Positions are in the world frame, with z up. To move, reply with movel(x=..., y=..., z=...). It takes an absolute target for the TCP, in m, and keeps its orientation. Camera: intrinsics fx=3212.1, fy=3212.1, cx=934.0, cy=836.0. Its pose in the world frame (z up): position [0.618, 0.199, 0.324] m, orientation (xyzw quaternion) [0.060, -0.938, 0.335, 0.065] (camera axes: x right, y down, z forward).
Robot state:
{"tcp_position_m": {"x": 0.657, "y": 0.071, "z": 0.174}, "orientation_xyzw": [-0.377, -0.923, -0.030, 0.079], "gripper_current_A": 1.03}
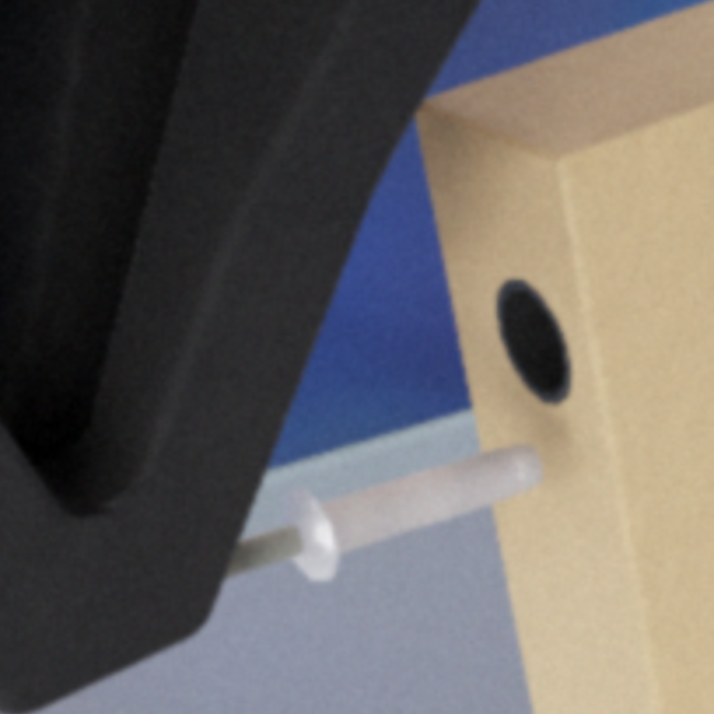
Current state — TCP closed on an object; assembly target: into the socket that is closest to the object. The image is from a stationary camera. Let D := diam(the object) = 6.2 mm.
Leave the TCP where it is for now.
movel(x=0.657, y=0.071, z=0.174)
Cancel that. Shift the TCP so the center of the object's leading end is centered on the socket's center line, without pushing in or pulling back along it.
movel(x=0.661, y=0.067, z=0.179)
